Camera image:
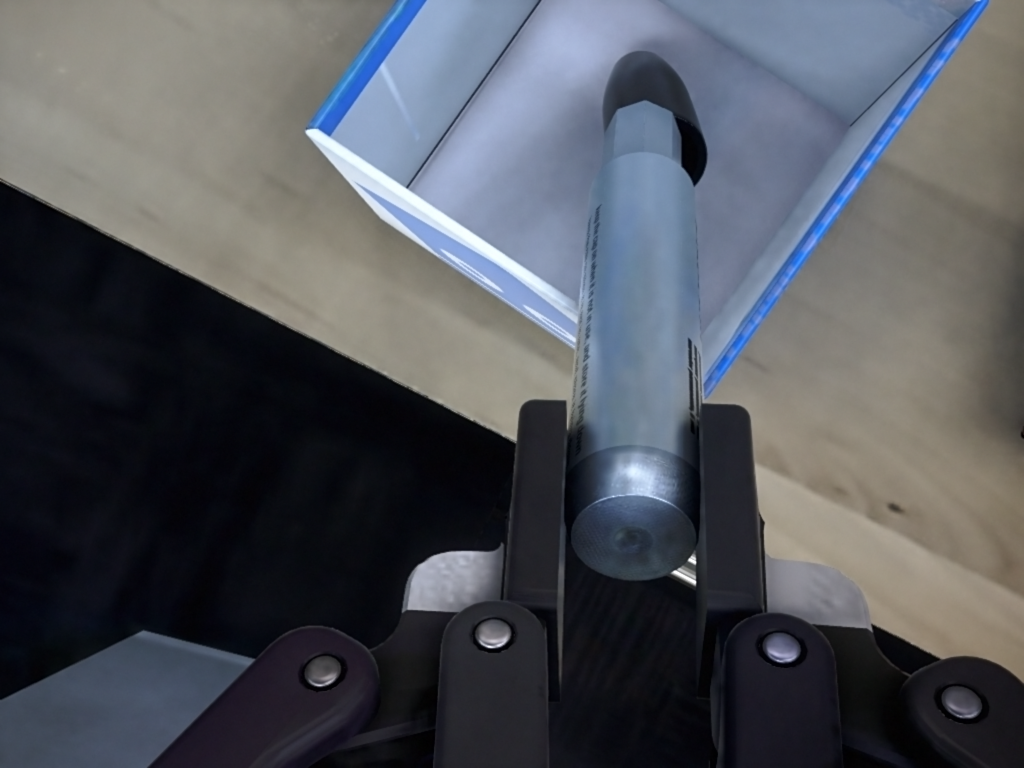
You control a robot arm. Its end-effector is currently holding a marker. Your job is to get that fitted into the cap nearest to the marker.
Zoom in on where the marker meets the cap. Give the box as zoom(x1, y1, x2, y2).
zoom(460, 0, 810, 350)
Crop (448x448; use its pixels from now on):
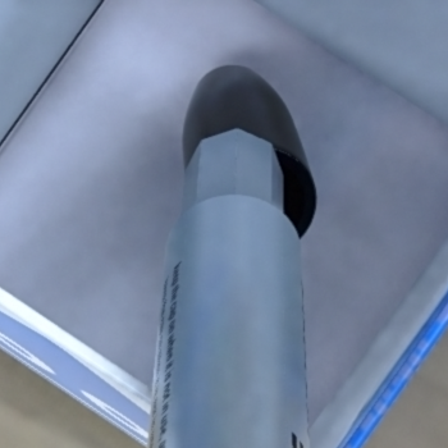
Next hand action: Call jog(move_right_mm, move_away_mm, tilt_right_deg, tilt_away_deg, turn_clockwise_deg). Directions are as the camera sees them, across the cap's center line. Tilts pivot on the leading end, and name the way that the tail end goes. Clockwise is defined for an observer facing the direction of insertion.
jog(2.1, 8.6, 6, -2, 0)
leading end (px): (233, 173)
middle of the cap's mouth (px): (253, 205)
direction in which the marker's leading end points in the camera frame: [0.10, -0.64, 0.76]
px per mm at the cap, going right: 5.8
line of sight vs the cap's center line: 26 degrees
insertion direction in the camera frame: [0.01, -0.59, 0.81]
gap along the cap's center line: 4 mm
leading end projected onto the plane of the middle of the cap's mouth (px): (232, 163)
